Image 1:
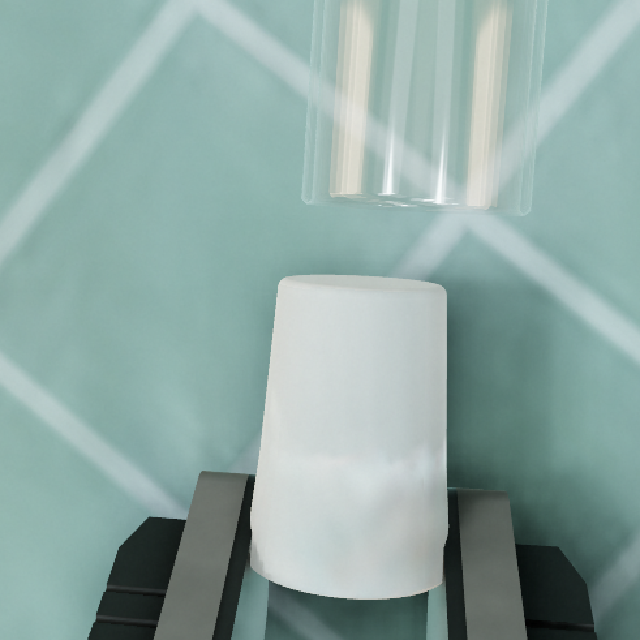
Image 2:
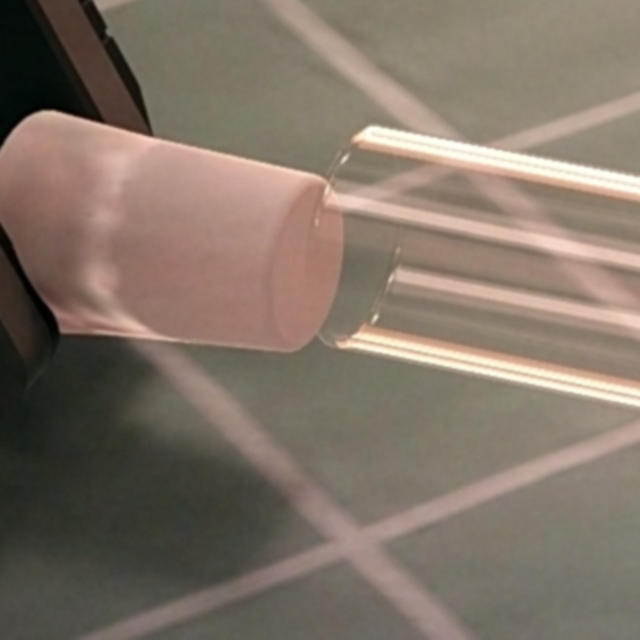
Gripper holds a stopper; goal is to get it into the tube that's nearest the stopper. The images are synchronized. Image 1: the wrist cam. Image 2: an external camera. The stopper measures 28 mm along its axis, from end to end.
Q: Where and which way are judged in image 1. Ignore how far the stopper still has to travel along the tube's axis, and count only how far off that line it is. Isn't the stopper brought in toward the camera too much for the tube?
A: No
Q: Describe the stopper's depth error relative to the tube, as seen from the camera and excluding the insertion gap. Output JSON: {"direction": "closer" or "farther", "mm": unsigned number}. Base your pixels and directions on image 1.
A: {"direction": "farther", "mm": 7.2}
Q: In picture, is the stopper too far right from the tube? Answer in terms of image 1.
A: No
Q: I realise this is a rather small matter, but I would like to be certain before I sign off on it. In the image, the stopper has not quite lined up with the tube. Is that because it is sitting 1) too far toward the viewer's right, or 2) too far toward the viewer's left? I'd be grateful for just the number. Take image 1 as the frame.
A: 2
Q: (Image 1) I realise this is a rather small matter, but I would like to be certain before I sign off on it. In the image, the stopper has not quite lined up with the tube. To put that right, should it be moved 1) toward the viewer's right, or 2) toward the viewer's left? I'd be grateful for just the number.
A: 1
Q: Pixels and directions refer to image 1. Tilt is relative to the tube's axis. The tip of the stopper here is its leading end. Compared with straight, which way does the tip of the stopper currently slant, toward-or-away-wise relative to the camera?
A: Toward the camera
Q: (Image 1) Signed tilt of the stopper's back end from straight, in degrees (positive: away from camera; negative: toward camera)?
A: +2°
